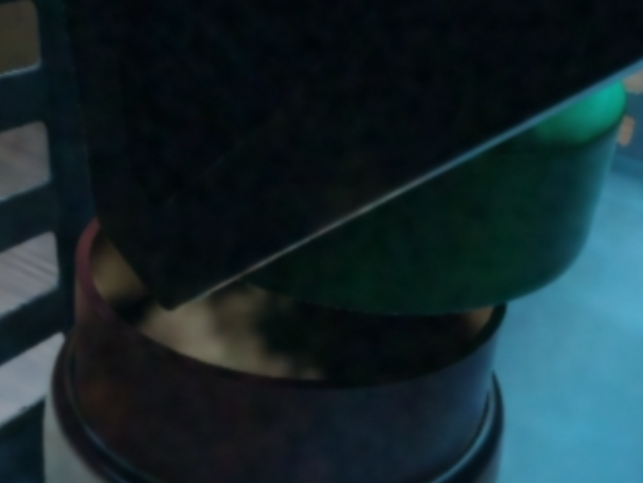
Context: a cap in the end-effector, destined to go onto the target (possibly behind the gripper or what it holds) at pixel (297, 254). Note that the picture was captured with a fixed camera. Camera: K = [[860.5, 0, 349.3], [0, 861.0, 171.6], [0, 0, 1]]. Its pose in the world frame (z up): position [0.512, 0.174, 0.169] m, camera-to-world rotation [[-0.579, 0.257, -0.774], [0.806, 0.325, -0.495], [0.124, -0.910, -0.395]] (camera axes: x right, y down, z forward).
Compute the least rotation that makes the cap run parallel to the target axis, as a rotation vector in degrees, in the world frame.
[4, -4, 0]
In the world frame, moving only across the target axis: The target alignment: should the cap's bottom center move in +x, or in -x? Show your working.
Move right ≈ -7.1 mm, along [-0.56, 0.83, 0.00]
Move away from the camera ≈ -10.2 mm, along [-0.83, -0.56, 0.00]
x: -7.1 × -0.56 + -10.2 × -0.83 = 12.4 mm
Answer: +x
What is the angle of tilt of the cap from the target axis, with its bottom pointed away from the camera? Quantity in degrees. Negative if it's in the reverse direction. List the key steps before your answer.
Bottom at [359, 166]
10 mm back along its center line: [369, 105]
If it were straight, that would be at [368, 102]
The difference has a component of 2.2 px toward the camera
At about 2.28 px/mm, that's 2.2 / 2.28 = 1.0 mm
Its top leans asin(1.0 / 10) = 6° that way, so its bottom points away from the camera
Answer: 6
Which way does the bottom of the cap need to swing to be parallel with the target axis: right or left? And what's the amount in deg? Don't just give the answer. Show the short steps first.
Bottom at [359, 166]
10 mm back along its center line: [369, 105]
If it were straight, that would be at [368, 102]
The difference has a component of 1.4 px right
At about 7.1 px/mm, that's 1.4 / 7.1 = 0.2 mm
Its top leans asin(0.2 / 10) = 1° that way, so its bottom points left
Answer: 1° right
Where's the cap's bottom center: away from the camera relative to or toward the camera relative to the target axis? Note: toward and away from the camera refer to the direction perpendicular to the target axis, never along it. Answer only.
away
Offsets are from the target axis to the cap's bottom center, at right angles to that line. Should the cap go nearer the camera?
Yes
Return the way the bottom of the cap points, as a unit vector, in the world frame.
[-0.07, -0.07, -0.99]
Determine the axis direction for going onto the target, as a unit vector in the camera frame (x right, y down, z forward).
[-0.12, 0.91, 0.39]
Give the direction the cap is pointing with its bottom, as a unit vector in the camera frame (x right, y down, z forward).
[-0.14, 0.86, 0.48]
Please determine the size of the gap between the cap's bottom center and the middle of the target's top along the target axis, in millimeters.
10.0
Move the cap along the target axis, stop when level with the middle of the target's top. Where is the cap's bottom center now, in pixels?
[350, 227]
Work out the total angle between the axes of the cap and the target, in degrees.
6
